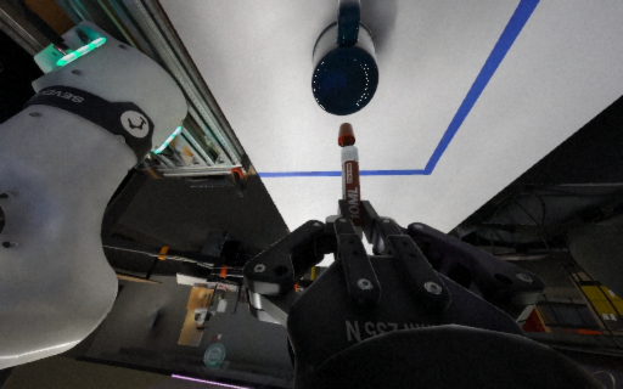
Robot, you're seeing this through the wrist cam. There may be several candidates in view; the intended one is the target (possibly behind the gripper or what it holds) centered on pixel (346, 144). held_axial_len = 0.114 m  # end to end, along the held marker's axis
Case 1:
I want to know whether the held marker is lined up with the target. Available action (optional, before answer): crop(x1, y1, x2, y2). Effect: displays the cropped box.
crop(280, 110, 410, 240)
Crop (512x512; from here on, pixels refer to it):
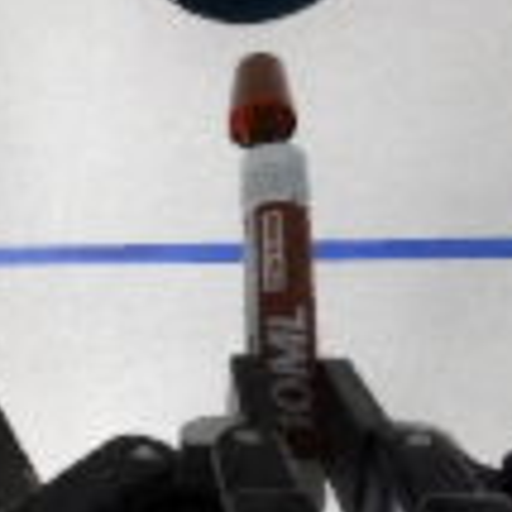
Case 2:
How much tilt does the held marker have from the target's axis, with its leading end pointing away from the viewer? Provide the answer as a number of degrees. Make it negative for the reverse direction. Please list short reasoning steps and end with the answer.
If it were straight, the held marker would be seen about 43° from end-on
It's seen about 57° from end-on
Its back end leans 57 - 43 = 14° away from the viewer, so its leading end points toward the viewer
=> -14
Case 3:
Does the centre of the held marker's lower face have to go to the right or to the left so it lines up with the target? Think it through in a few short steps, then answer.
Leading end at [273, 161], target at [262, 139]
Gap along the axis ≈ 6.0 mm
Pushed straight on, it lands at [272, 145]
Its miss has a component of 9.9 px to the right
Scale that way ≈ 3.77 px/mm
Offset = 9.9 / 3.77 = 2.6 mm
=> Left
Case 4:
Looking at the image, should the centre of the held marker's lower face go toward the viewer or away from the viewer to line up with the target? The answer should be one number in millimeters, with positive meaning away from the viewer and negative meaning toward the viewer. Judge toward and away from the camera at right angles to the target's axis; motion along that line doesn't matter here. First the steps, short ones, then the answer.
Leading end at [273, 161], target at [262, 139]
Gap along the axis ≈ 6.0 mm
Pushed straight on, it lands at [272, 145]
Its miss has a component of 7.1 px away from the viewer
Scale that way ≈ 2.82 px/mm
Offset = 7.1 / 2.82 = 2.5 mm
=> -2.5
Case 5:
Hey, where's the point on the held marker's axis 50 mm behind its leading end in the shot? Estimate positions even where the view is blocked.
[280, 337]
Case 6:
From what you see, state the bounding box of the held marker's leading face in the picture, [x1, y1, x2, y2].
[239, 141, 307, 179]
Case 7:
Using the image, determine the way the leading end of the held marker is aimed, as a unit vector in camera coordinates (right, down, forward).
[0.03, -0.94, 0.33]
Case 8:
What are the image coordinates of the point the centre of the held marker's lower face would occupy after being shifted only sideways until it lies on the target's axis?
[262, 155]
